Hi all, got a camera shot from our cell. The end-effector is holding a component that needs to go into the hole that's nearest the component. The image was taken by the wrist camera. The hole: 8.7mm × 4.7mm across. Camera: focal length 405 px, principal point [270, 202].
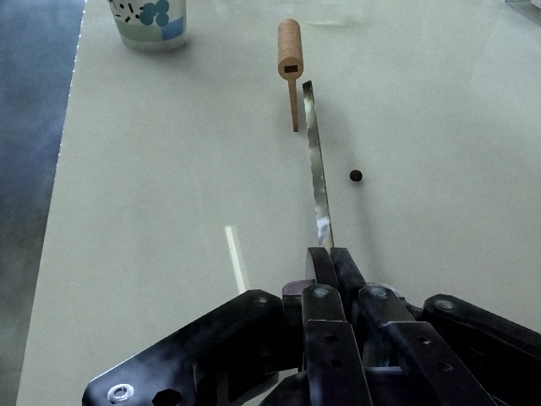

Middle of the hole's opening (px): [290, 69]
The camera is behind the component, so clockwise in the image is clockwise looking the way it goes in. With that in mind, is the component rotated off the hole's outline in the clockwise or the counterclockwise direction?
It's rotated off in the counterclockwise direction.
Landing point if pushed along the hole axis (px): [306, 77]
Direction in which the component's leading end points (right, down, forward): [0.00, -0.72, 0.69]
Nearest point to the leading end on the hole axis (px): [291, 74]
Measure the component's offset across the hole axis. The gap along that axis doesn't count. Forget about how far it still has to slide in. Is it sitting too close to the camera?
No
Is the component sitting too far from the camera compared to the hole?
Yes
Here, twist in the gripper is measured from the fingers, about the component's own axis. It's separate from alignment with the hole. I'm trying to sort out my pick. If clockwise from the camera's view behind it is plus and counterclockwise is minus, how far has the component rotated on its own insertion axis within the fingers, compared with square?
-35°
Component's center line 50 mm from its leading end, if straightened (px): [311, 129]
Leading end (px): [307, 83]
